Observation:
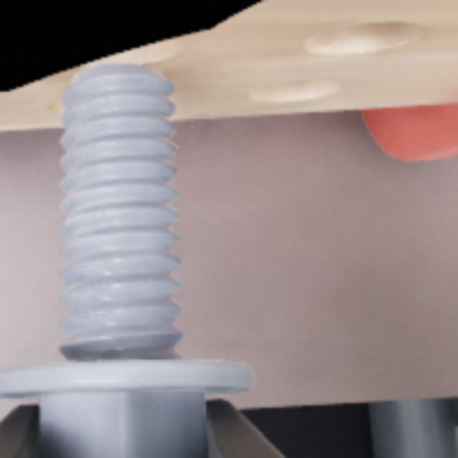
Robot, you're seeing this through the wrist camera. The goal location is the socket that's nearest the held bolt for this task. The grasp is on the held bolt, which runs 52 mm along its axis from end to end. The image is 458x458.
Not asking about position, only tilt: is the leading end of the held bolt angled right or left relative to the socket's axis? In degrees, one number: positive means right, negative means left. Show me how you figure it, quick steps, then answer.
Leading end at (121, 78)
30 mm back along its center line: (124, 298)
If it were straight, that would be at (139, 299)
The difference has a component of 14.5 px left
At about 7.69 px/mm, that's 14.5 / 7.69 = 1.9 mm
Its back end leans asin(1.9 / 30) = 4° that way, so its leading end points right
=> 4
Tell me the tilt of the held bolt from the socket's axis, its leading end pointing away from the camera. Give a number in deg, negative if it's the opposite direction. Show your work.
If it were straight, the held bolt would be seen about 77° from end-on
It's seen about 70° from end-on
Its back end leans 77 - 70 = 7° toward the camera, so its leading end points away from the camera
=> 7
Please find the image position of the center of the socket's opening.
(120, 52)
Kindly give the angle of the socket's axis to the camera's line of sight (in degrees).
75°
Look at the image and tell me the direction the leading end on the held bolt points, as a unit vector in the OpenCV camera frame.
[-0.03, -0.92, 0.38]
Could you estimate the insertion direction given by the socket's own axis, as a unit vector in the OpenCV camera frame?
[-0.09, -0.96, 0.26]
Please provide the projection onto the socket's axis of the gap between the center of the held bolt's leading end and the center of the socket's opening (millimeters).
2.8 mm
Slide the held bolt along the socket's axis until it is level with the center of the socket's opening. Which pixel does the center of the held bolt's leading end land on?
(119, 59)
